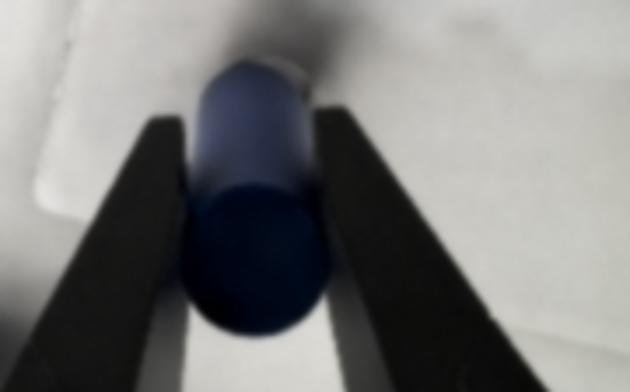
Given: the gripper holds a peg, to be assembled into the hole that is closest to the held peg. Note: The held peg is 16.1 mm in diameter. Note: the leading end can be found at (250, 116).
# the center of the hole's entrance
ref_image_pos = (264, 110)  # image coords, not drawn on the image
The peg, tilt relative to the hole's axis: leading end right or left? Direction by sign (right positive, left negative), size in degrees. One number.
0

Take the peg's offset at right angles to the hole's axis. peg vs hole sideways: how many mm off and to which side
2.0 mm, left

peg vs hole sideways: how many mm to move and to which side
2.0 mm, right

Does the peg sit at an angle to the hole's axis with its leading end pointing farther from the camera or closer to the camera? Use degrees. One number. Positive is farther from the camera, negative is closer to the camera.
7
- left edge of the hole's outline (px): (208, 111)
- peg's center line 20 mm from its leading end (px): (252, 164)
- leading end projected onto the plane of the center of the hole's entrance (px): (250, 109)
